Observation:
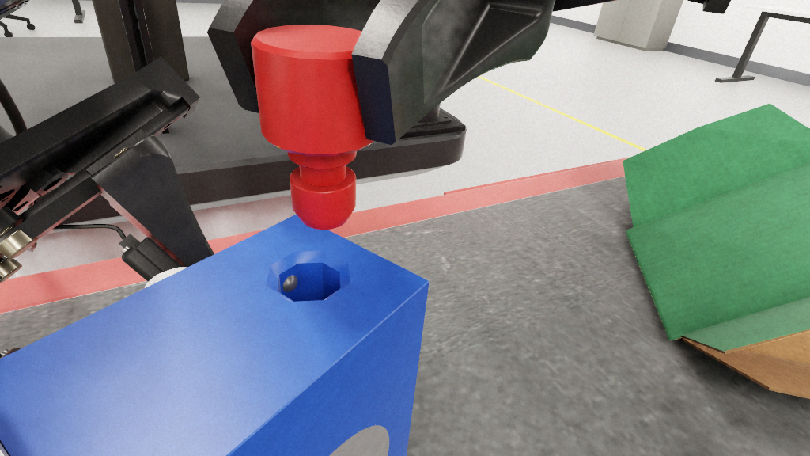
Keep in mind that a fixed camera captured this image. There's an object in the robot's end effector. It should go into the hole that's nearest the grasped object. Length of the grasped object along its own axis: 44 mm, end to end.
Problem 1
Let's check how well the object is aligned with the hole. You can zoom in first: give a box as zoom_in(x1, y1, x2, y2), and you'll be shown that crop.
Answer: zoom_in(150, 0, 540, 390)
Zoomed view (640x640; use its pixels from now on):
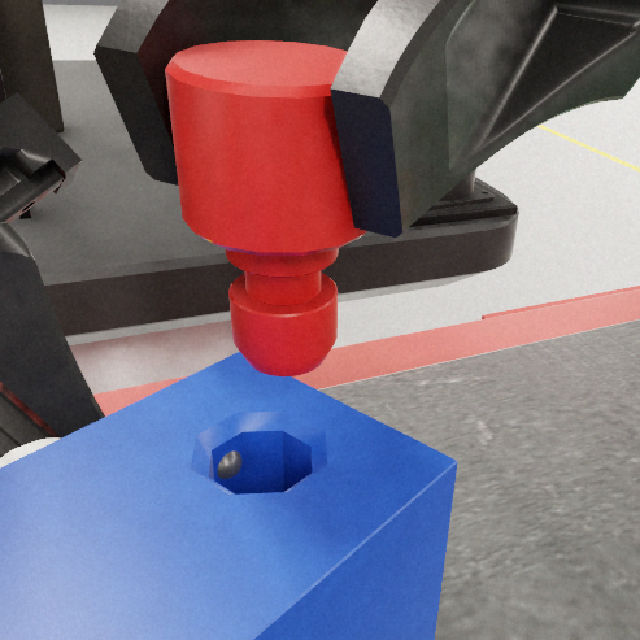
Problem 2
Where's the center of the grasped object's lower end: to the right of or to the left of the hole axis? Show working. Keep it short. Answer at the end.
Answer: Bottom at [286, 355], hole at [260, 450]
Gap along the axis ≈ 17.7 mm
Pushed straight in, it lands at [287, 443]
Its miss has a component of 27.6 px to the right
Scale that way ≈ 5.99 px/mm
Offset = 27.6 / 5.99 = 4.6 mm
=> Right
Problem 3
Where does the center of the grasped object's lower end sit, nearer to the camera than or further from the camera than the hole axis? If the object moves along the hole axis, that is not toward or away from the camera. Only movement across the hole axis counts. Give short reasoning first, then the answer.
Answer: Bottom at [286, 355], hole at [260, 450]
Gap along the axis ≈ 17.7 mm
Pushed straight in, it lands at [287, 443]
Its miss has a component of 4.9 px further from the camera
Scale that way ≈ 3.67 px/mm
Offset = 4.9 / 3.67 = 1.3 mm
=> Further
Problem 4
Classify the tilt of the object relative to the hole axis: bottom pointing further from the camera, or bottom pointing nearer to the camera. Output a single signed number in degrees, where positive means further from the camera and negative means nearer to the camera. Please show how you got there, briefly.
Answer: If it were straight, the object would be seen about 59° from end-on
It's seen about 56° from end-on
Its rear end leans 59 - 56 = 3° nearer to the camera, so its bottom points further from the camera
=> 3
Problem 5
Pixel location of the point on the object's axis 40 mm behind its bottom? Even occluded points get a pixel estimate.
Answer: [276, 94]
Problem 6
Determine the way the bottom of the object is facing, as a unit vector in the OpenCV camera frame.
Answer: [-0.07, 0.82, 0.57]
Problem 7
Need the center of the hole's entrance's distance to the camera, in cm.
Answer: 12.7 cm
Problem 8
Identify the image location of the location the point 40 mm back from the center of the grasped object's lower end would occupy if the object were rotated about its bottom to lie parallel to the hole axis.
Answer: [281, 91]
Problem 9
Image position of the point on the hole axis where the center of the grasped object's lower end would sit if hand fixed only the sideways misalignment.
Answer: [256, 360]
